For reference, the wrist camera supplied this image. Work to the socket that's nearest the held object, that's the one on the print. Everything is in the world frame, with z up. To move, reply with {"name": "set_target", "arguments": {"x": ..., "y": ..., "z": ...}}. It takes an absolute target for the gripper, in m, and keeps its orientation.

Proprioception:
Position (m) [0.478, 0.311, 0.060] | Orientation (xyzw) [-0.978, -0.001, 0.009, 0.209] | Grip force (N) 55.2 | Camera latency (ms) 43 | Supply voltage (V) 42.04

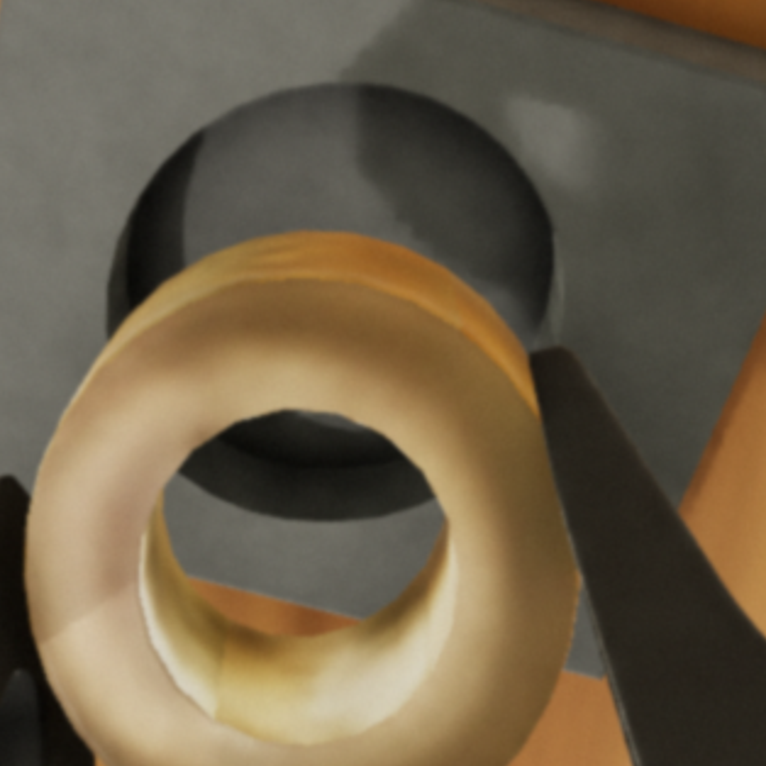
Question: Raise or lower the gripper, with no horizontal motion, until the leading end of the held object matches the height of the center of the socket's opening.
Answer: {"name": "set_target", "arguments": {"x": 0.478, "y": 0.311, "z": 0.031}}
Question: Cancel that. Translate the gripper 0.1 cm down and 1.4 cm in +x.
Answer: {"name": "set_target", "arguments": {"x": 0.492, "y": 0.311, "z": 0.059}}
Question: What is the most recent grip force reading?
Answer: 55.2 N
